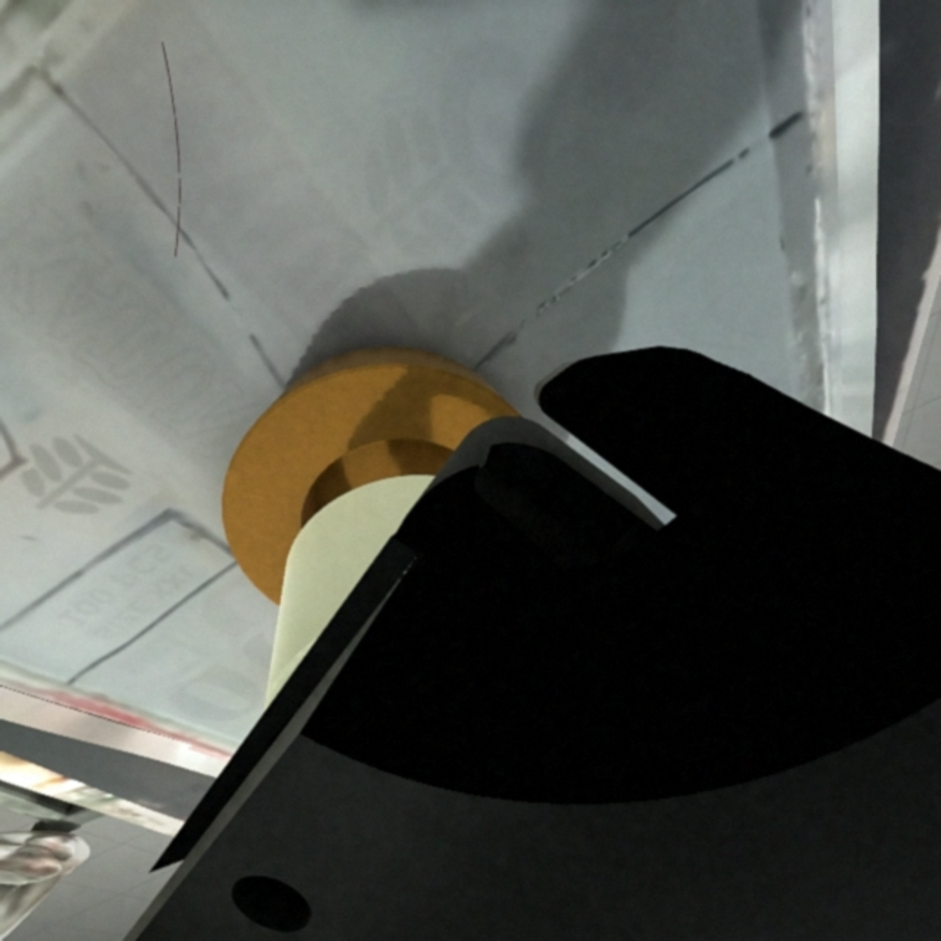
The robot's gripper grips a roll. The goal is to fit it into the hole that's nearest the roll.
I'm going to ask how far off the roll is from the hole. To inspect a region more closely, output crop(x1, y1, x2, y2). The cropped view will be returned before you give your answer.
crop(210, 430, 550, 770)
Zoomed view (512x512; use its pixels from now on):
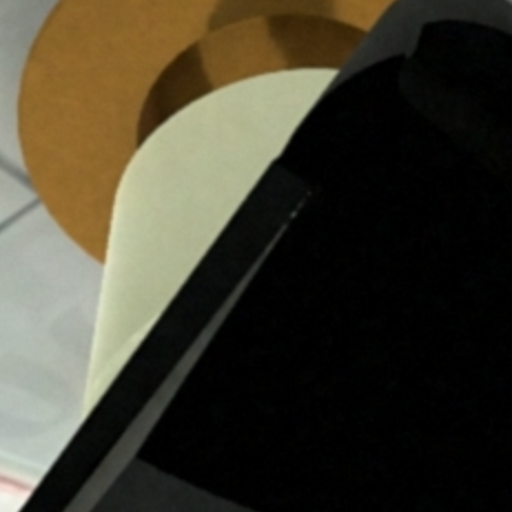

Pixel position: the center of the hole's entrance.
[291, 145]

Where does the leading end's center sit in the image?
[295, 204]

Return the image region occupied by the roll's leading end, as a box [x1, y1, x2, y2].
[114, 68, 445, 309]

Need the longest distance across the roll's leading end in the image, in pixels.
339

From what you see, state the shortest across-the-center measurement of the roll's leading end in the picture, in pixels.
231

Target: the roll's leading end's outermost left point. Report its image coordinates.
[118, 239]

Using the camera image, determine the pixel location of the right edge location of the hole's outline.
[428, 132]

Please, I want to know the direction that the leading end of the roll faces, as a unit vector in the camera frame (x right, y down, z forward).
[-0.30, -0.52, 0.80]

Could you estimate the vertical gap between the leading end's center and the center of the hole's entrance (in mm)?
26

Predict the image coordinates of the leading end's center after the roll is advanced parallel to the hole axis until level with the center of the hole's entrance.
[291, 146]

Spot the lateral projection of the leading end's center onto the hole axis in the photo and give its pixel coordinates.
[295, 204]

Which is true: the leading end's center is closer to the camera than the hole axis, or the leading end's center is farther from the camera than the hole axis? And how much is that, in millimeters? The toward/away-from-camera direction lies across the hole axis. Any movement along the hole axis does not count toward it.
0 mm

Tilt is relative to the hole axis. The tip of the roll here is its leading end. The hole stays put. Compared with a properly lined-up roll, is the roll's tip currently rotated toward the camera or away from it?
The tip is rotated 5° toward the camera.

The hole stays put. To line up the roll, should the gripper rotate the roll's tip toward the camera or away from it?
Rotate the tip 5° away from the camera.
